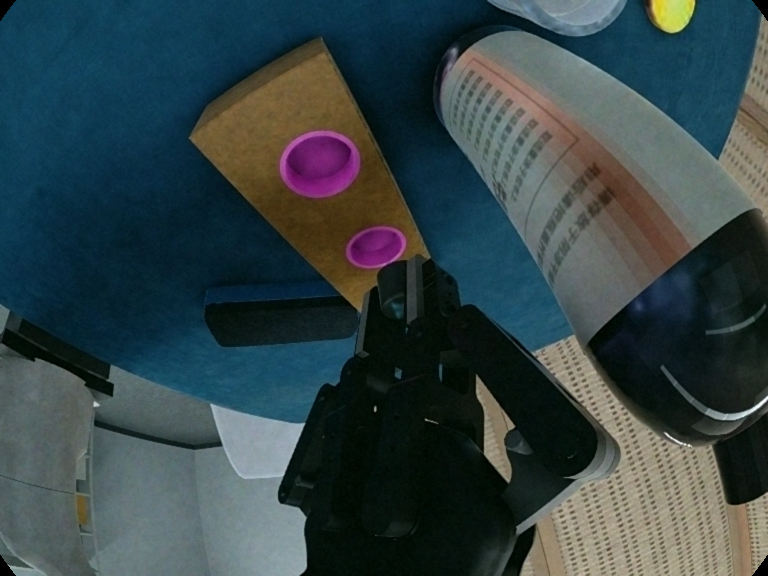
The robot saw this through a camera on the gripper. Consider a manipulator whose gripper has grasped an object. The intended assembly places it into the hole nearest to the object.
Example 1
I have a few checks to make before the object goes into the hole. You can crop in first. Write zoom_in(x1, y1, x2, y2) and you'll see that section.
zoom_in(320, 180, 450, 310)
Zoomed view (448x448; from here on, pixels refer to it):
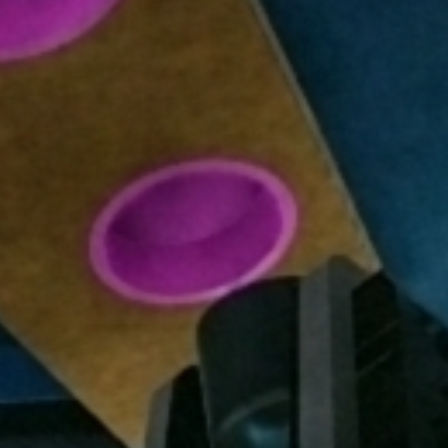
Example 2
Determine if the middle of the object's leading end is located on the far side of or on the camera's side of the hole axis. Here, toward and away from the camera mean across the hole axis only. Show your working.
Leading end at (275, 327), hole at (194, 236)
Gap along the axis ≈ 21.7 mm
Pushed straight in, it lands at (240, 213)
Its miss has a component of 9.6 px towards the camera
Scale that way ≈ 4.36 px/mm
Offset = 9.6 / 4.36 = 2.2 mm
Answer: Camera's side
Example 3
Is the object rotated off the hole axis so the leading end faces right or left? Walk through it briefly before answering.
Leading end at (275, 327)
10 mm back along its center line: (287, 387)
If it were straight, that would be at (293, 387)
The difference has a component of 6.3 px left
At about 7.57 px/mm, that's 6.3 / 7.57 = 0.8 mm
Its tail end leans asin(0.8 / 10) = 5° that way, so its leading end points right
Answer: Right
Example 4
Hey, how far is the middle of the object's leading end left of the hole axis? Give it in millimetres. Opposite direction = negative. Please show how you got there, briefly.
Leading end at (275, 327), hole at (194, 236)
Gap along the axis ≈ 21.7 mm
Pushed straight in, it lands at (240, 213)
Its miss has a component of 50.6 px right
Scale that way ≈ 6.69 px/mm
Offset = 50.6 / 6.69 = 7.6 mm
Answer: -7.6
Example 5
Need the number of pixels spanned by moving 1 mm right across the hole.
6.7
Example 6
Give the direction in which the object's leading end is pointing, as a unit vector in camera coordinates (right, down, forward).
[-0.13, -0.82, 0.56]
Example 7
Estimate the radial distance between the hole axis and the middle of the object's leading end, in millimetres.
7.9
